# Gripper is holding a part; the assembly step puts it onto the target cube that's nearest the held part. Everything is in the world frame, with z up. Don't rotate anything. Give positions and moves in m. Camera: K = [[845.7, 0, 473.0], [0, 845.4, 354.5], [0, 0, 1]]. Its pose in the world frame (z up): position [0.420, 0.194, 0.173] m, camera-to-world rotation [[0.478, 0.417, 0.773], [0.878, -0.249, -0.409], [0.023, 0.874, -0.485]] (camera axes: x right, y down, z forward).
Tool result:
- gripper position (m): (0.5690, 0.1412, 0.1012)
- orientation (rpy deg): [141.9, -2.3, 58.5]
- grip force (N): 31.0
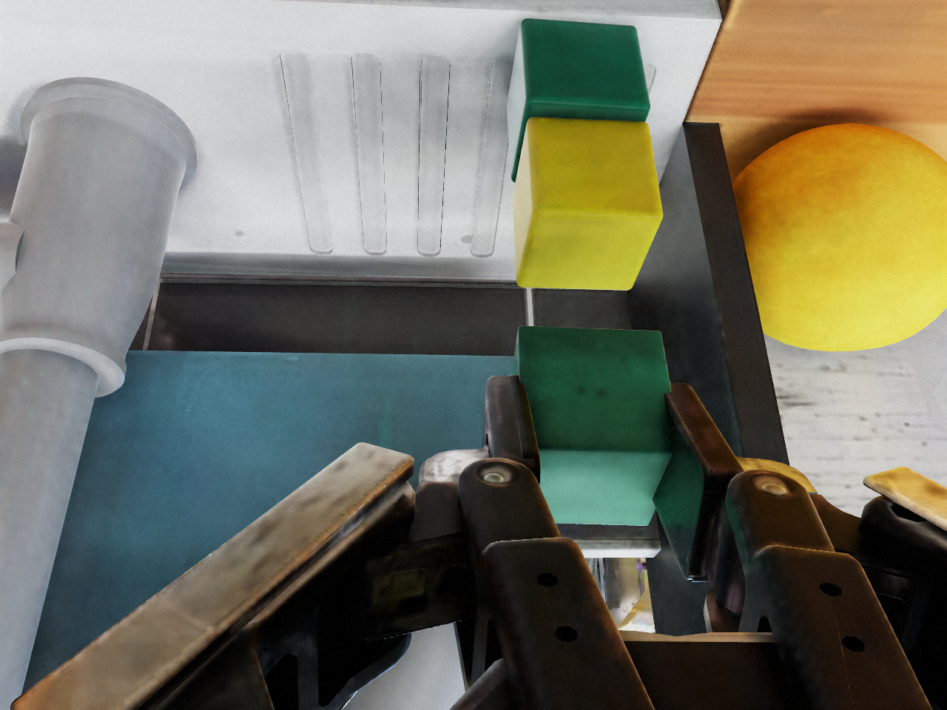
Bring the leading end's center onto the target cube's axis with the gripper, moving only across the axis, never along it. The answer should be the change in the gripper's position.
(0.0012, 0.0038, 0.0000)
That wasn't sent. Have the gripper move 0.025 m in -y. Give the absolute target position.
(0.5690, 0.1162, 0.1012)
